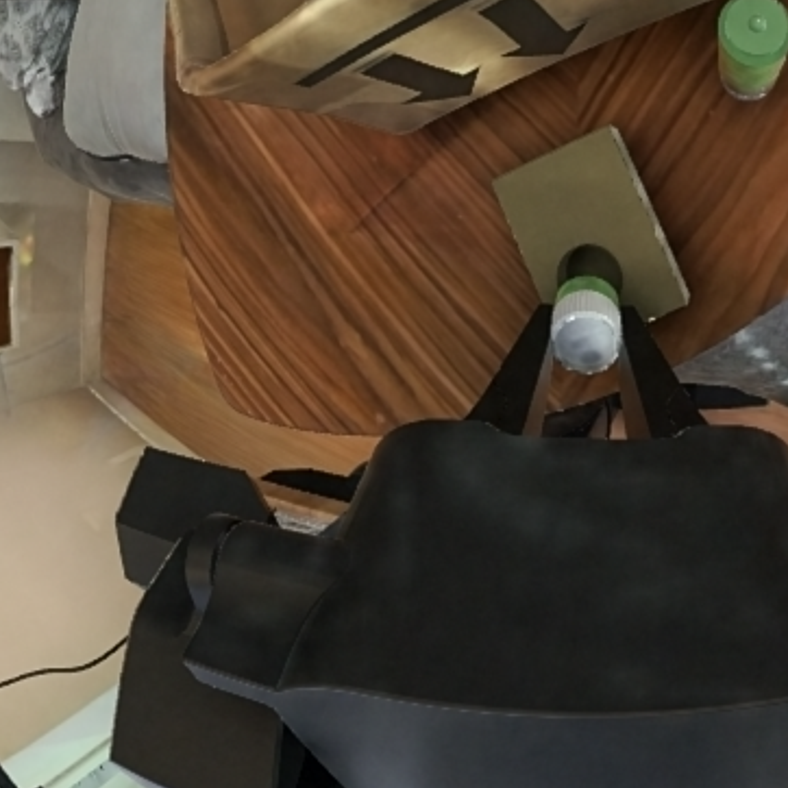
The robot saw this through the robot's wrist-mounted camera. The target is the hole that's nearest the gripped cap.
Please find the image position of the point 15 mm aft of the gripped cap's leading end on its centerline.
(586, 332)
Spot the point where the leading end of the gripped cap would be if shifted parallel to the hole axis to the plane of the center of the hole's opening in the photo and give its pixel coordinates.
(590, 300)
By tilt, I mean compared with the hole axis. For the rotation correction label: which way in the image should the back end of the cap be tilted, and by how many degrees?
Left, 10°
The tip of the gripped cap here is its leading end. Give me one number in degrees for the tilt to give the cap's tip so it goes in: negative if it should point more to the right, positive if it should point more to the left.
-10°
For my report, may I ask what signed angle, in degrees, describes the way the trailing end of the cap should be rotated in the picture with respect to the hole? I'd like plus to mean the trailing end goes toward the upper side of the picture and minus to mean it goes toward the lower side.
+20°
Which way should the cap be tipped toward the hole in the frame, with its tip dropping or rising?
dropping
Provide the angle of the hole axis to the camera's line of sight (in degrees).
15°
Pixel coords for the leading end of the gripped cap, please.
(587, 303)
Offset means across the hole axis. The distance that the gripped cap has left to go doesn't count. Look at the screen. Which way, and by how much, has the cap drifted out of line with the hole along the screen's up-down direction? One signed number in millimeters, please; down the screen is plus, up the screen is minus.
+7 mm
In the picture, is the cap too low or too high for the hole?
It's too low in the picture.
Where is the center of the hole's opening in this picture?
(589, 278)
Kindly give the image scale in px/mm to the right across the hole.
3.2
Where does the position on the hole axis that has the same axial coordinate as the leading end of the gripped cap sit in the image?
(585, 281)
